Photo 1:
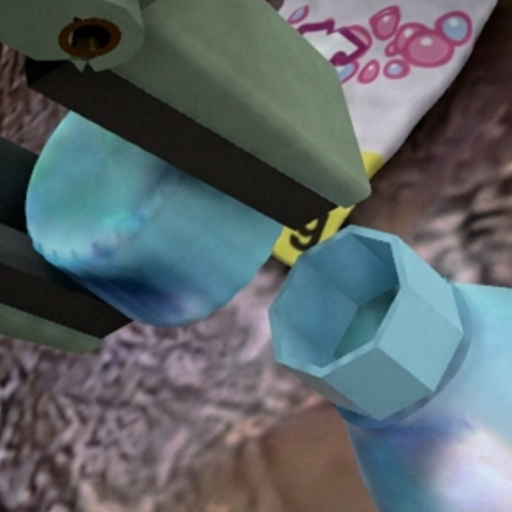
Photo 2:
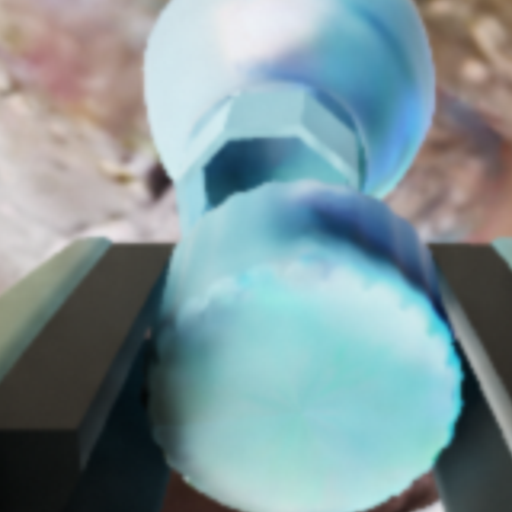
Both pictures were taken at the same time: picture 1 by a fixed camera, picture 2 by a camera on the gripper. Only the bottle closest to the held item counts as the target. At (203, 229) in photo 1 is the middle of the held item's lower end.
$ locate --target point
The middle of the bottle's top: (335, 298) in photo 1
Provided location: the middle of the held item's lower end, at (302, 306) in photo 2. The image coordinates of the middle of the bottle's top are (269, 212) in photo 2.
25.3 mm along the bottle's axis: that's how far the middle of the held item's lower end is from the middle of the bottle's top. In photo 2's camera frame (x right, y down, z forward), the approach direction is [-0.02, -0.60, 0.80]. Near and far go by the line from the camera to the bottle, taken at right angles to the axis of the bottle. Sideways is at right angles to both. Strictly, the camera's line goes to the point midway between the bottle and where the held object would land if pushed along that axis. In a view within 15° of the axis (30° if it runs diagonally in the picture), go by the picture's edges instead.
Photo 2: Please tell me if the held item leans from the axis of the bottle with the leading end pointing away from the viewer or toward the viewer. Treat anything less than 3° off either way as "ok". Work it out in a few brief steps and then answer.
Leading end at (302, 306)
10 mm back along its center line: (302, 355)
If it were straight, that would be at (300, 355)
The difference has a component of 0.0 px toward the viewer
At about 8.11 px/mm, that's 0.0 / 8.11 = 0.0 mm
Its rear end leans asin(0.0 / 10) = 0° that way
Answer: ok
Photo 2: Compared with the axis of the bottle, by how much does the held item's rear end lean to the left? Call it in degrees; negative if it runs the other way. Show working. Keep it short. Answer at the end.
Leading end at (302, 306)
10 mm back along its center line: (302, 355)
If it were straight, that would be at (300, 355)
The difference has a component of 2.3 px to the right
At about 9.68 px/mm, that's 2.3 / 9.68 = 0.2 mm
Its rear end leans asin(0.2 / 10) = 1° that way, so its leading end points to the left
Answer: -1
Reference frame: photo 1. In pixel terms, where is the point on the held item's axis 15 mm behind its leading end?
(129, 173)
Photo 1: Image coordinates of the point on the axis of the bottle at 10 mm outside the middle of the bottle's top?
(297, 267)
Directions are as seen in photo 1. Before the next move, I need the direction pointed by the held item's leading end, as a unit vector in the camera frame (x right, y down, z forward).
[0.52, 0.46, 0.72]
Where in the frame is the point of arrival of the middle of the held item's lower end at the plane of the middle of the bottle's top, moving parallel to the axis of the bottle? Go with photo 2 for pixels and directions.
(306, 214)
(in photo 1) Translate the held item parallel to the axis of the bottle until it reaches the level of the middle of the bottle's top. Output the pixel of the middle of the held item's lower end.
(308, 312)
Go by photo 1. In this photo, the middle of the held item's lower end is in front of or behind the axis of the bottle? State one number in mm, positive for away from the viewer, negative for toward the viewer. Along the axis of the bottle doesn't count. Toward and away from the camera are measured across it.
2.9
